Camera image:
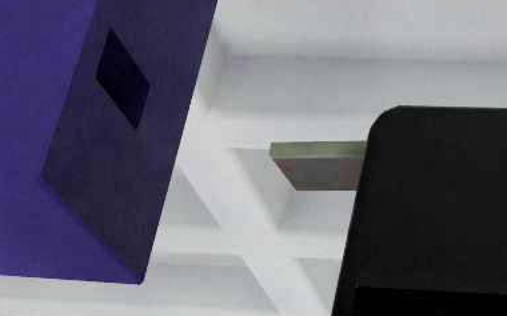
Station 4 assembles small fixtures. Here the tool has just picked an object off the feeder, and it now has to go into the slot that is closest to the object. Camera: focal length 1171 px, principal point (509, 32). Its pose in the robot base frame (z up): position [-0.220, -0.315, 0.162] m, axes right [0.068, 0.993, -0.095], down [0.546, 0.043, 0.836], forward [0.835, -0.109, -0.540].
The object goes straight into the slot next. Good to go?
Not yet. Tilt the object's rear end 4 degrees toward the bottom of the picture and 4 degrees away from the viewer, pivoting on its leading end. Shift the object 9.7 mm toward the top of the picture and 6.7 mm away from the viewer. Then guide it straight in.
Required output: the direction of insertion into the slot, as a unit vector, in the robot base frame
[0.00, -1.00, 0.00]
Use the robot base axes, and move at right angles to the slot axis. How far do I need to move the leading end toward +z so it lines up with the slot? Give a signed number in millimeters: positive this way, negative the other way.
-11.7
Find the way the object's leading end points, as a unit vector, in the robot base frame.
[0.09, -1.00, 0.03]
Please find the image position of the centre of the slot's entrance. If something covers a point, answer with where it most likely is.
(124, 81)
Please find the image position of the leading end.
(283, 167)
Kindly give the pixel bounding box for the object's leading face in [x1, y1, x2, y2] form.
[268, 142, 297, 191]
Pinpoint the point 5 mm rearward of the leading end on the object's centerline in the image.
(322, 167)
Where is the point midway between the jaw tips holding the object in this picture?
(491, 154)
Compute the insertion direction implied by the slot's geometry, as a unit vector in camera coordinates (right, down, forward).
[-0.99, -0.04, 0.11]
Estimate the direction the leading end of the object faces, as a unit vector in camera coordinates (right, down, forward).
[-0.99, 0.03, 0.16]
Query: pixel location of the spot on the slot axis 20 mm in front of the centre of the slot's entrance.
(274, 88)
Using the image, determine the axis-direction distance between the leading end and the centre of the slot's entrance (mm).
23.9 mm
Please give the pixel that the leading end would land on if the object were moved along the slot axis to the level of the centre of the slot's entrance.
(94, 156)
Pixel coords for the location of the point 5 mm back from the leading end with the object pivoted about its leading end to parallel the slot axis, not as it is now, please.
(323, 170)
